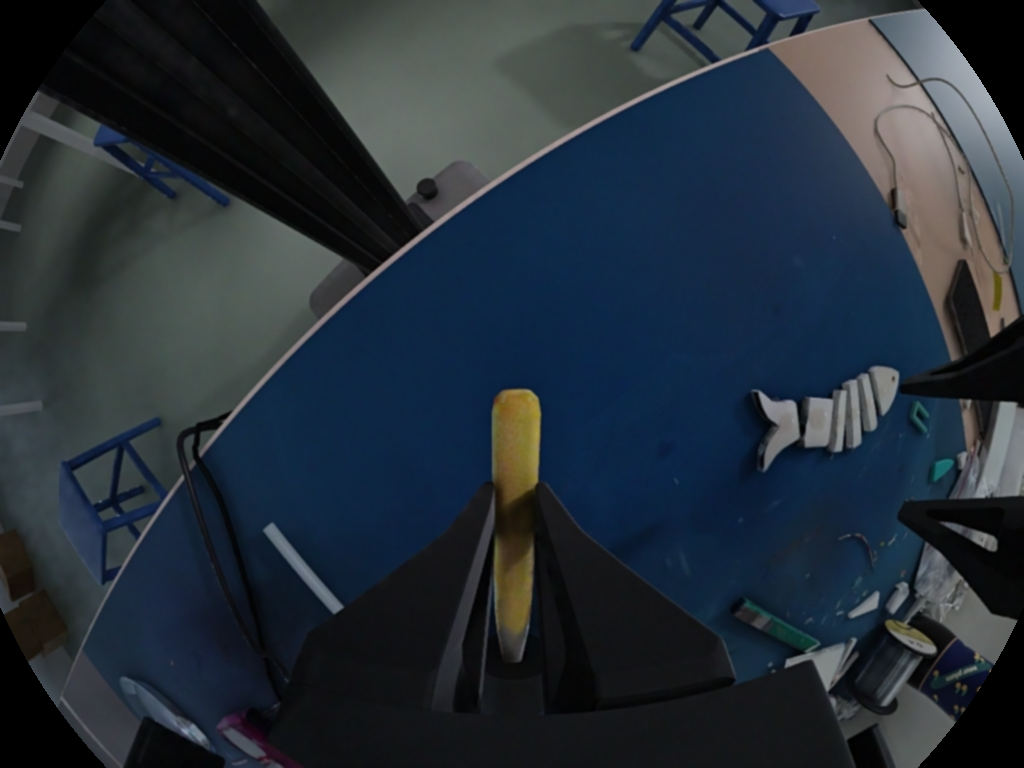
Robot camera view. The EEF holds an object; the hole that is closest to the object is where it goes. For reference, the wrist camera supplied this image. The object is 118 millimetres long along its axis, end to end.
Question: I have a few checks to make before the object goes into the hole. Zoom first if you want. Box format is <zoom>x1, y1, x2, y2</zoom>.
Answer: <zoom>460, 590, 580, 710</zoom>
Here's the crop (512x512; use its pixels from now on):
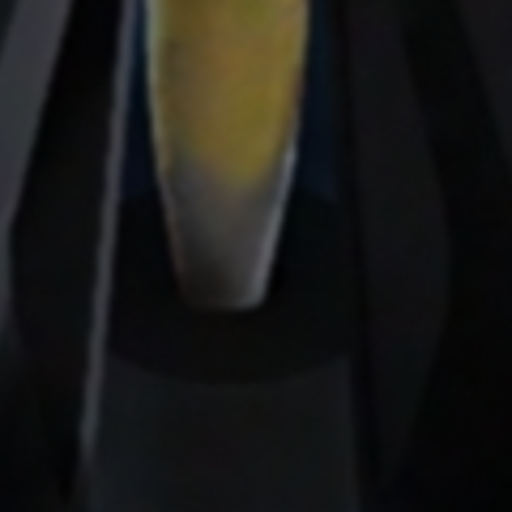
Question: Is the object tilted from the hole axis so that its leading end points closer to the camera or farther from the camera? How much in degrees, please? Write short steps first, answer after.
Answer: If it were straight, the object would be seen about 46° from end-on
It's seen about 33° from end-on
Its rear end leans 46 - 33 = 13° closer to the camera, so its leading end points farther from the camera
=> farther, 13°
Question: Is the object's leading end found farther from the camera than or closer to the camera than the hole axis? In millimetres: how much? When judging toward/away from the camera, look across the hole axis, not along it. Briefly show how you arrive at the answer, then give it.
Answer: Leading end at (221, 294), hole at (228, 275)
Gap along the axis ≈ 1.6 mm
Pushed straight in, it lands at (221, 304)
Its miss has a component of 29.7 px closer to the camera
Scale that way ≈ 6.41 px/mm
Offset = 29.7 / 6.41 = 4.6 mm
=> closer, 4.6 mm
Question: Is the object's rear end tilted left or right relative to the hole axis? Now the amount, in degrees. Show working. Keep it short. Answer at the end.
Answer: Leading end at (221, 294)
30 mm back along its center line: (224, 115)
If it were straight, that would be at (224, 68)
The difference has a component of 0.8 px right
At about 11.3 px/mm, that's 0.8 / 11.3 = 0.1 mm
Its rear end leans asin(0.1 / 30) = 0° that way
=> 0°
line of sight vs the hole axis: 46°
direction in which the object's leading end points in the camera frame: [-0.01, 0.96, 0.27]
